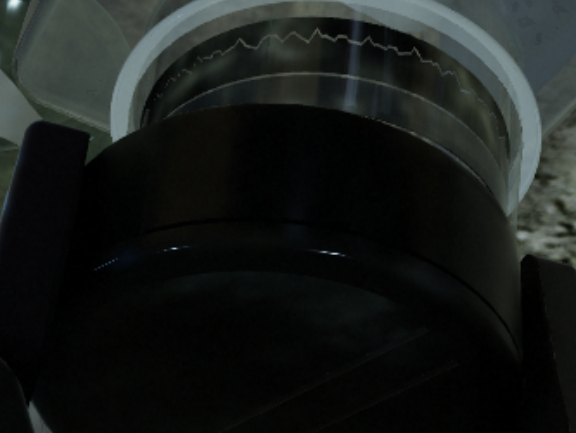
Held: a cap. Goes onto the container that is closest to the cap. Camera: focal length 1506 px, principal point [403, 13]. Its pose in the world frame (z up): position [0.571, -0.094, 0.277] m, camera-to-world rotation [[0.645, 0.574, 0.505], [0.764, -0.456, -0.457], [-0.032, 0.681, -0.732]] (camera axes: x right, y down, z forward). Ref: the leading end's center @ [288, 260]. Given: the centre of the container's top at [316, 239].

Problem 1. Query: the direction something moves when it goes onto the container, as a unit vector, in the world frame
[0.00, 0.00, -1.00]
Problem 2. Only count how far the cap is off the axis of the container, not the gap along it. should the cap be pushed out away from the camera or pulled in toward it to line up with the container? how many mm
pushed out away from the camera, 2 mm
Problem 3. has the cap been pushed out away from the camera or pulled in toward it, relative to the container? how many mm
pulled in toward the camera, 2 mm
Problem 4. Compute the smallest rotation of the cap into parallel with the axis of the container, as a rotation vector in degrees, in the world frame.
[0, 0, 0]
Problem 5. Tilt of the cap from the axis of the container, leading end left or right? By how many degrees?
0.3 degrees right
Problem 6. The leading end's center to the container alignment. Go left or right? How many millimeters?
3 mm right
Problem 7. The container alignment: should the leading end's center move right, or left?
Right
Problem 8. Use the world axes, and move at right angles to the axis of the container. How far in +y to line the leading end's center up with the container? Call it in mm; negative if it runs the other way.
1
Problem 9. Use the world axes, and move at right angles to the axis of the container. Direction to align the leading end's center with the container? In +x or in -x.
+x
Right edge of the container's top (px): [515, 258]
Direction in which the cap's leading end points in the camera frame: [0.04, -0.68, 0.73]
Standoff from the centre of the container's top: 5 mm
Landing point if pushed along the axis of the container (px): [292, 225]
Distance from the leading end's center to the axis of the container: 4 mm
